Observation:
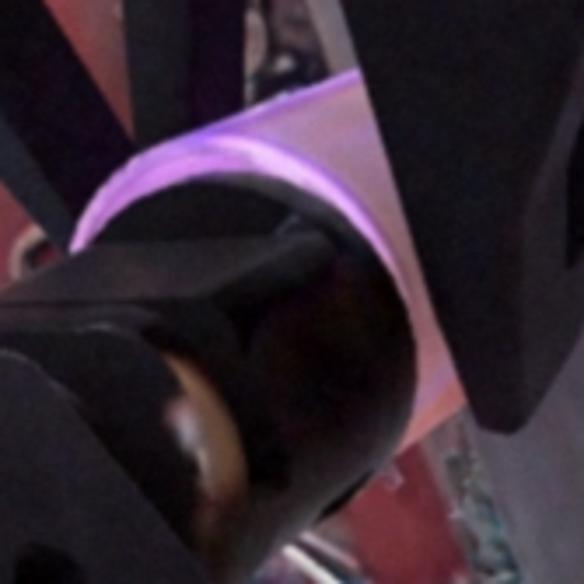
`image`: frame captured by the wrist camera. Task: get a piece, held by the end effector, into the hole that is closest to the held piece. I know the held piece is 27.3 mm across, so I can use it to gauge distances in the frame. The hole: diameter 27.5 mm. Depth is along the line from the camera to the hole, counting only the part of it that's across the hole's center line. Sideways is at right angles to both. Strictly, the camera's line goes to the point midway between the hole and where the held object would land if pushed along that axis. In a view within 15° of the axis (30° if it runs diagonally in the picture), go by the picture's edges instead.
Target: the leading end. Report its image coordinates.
[252, 344]
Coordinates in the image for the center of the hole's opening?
[224, 333]
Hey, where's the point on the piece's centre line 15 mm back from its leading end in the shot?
[154, 404]
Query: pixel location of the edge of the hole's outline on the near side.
[361, 256]
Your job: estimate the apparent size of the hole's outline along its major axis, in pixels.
356
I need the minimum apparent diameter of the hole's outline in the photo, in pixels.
295
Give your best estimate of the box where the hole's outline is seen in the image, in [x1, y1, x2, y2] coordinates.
[75, 160, 388, 502]
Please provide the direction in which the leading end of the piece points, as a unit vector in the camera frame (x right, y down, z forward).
[0.56, -0.27, 0.79]
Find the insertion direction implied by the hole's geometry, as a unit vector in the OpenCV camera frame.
[0.58, -0.26, 0.78]
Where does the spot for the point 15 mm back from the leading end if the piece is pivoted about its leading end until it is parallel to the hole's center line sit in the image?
[150, 402]
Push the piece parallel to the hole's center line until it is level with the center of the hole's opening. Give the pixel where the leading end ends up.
[275, 330]
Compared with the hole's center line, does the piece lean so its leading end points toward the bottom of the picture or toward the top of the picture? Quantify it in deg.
1.2° up
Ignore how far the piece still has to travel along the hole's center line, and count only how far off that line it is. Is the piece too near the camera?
Yes
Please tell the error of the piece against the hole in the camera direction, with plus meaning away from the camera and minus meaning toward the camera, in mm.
-4.2 mm
